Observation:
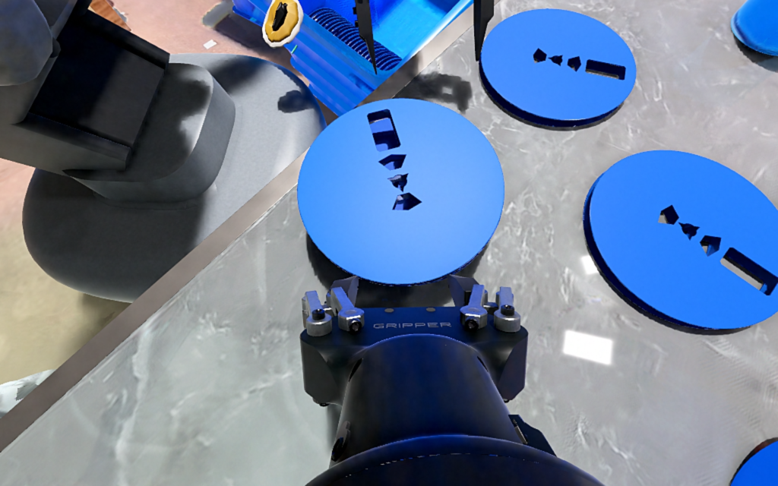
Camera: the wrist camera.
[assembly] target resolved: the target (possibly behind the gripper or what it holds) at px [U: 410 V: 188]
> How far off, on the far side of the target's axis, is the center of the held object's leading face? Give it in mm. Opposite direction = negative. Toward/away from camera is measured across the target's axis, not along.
-10.9
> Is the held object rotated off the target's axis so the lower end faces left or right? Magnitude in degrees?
0°
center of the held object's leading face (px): (399, 187)
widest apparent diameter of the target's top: 184 px
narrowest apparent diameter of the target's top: 162 px
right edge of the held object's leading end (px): (499, 190)
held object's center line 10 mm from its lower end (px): (399, 182)
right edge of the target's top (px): (503, 190)
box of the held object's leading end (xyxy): [302, 107, 499, 286]
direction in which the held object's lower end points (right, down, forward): [0.04, 0.29, 0.95]
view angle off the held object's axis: 28°
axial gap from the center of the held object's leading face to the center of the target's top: 19.8 mm
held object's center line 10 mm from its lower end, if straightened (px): (399, 182)
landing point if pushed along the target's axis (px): (399, 198)
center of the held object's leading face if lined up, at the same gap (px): (411, 177)
